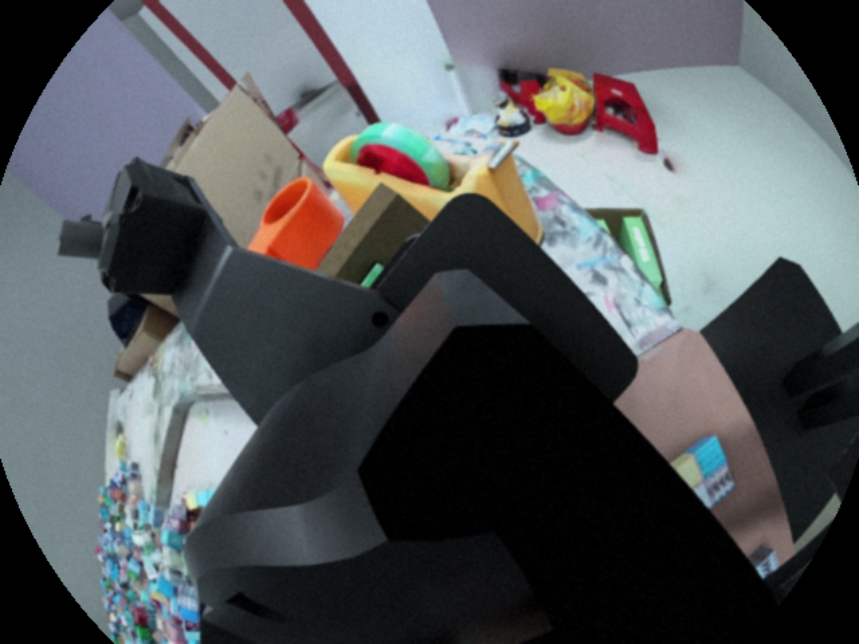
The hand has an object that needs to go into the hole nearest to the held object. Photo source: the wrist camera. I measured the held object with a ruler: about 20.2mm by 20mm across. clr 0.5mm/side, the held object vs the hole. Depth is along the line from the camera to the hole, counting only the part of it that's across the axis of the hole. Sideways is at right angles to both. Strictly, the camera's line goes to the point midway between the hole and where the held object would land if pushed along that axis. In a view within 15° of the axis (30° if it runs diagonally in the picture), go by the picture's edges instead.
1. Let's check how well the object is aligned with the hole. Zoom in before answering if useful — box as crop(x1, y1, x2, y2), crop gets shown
crop(300, 190, 440, 330)
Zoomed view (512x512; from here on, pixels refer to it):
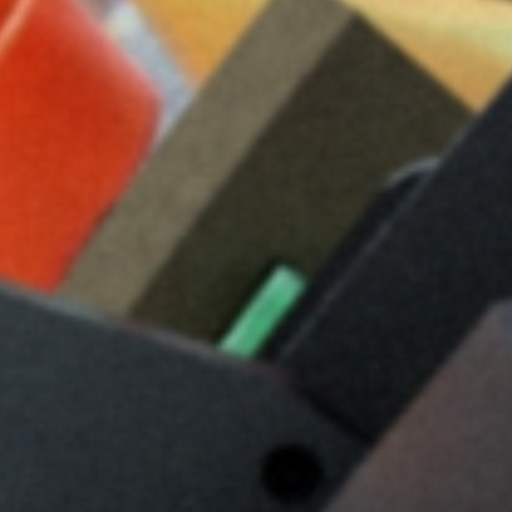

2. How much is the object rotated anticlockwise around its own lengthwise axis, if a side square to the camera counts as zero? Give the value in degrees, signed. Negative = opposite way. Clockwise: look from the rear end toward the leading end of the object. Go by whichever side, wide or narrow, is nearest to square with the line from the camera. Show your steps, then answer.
Across its leading end, its midline runs from (237, 378) to (314, 278)
Square to the camera, that would run from (229, 375) to (321, 283)
So it's rolled about 15° anticlockwise
Answer: 15

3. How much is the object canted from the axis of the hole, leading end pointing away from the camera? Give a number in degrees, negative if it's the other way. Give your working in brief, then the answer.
If it were straight, the object would be seen about 45° from end-on
It's seen about 59° from end-on
Its rear end leans 59 - 45 = 14° further from the camera, so its leading end points nearer to the camera
Answer: -14

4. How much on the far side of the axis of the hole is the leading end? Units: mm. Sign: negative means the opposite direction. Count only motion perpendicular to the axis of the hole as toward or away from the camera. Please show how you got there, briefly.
Leading end at (275, 329), hole at (277, 331)
Gap along the axis ≈ 2.9 mm
Pushed straight in, it lands at (267, 319)
Its miss has a component of 16.3 px nearer to the camera
Scale that way ≈ 4.45 px/mm
Offset = 16.3 / 4.45 = 3.7 mm
Answer: -3.7

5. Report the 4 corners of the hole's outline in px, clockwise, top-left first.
(274, 255), (358, 302), (281, 400), (193, 363)

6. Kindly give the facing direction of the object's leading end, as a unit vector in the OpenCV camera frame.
[-0.68, -0.66, 0.32]

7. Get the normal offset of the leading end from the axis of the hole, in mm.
3.7
